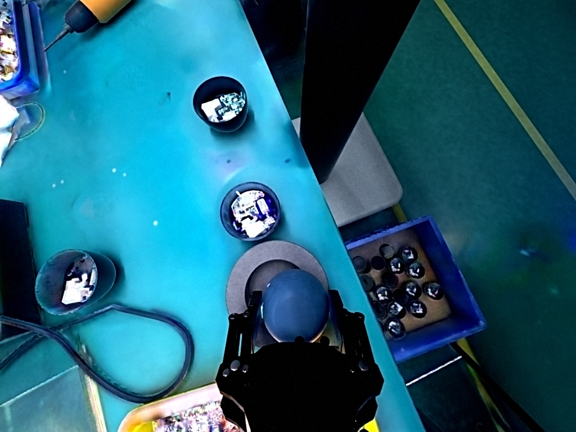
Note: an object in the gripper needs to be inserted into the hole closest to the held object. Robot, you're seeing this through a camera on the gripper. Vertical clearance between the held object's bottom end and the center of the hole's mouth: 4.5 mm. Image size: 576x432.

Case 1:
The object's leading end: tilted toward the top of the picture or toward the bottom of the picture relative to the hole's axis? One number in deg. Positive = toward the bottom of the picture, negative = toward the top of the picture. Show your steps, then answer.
Leading end at (294, 302)
30 mm back along its center line: (296, 316)
If it were straight, that would be at (295, 313)
The difference has a component of 3.0 px toward the bottom of the picture
At about 1.39 px/mm, that's 3.0 / 1.39 = 2.2 mm
Its rear end leans asin(2.2 / 30) = 4° that way, so its leading end points toward the top of the picture
Final answer: -4
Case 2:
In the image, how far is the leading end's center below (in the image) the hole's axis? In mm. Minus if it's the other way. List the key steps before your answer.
Leading end at (294, 302), hole at (277, 293)
Gap along the axis ≈ 4.5 mm
Pushed straight in, it lands at (294, 301)
Its miss has a component of 8.0 px toward the bottom of the picture
Scale that way ≈ 1.1 px/mm
Offset = 8.0 / 1.1 = 7.3 mm
Final answer: 7.3
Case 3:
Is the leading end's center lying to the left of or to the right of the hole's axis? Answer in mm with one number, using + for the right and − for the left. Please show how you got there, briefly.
Leading end at (294, 302), hole at (277, 293)
Gap along the axis ≈ 4.5 mm
Pushed straight in, it lands at (294, 301)
Its miss has a component of 17.5 px to the right
Scale that way ≈ 1.04 px/mm
Offset = 17.5 / 1.04 = 16.8 mm
Final answer: 16.8
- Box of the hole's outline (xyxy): [244, 259, 310, 328]
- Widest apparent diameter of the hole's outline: 70 px
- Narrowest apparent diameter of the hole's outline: 66 px
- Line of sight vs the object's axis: 20°
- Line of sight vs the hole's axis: 14°
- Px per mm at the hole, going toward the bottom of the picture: 1.1
